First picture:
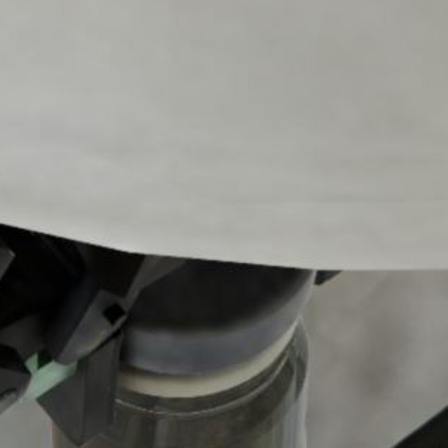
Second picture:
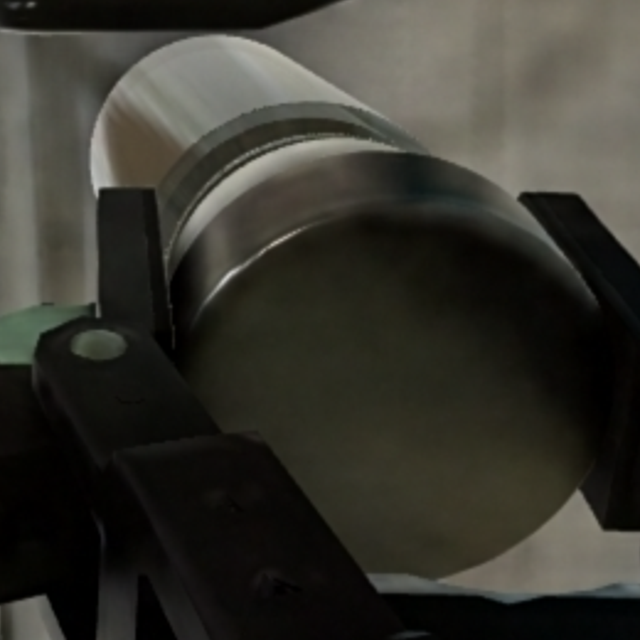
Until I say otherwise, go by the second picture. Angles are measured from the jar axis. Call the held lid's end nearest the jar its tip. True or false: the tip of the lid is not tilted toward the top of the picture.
False

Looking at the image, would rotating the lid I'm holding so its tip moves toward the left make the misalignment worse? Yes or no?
No

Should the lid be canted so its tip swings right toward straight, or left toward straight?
Left

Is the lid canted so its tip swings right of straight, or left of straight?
Right
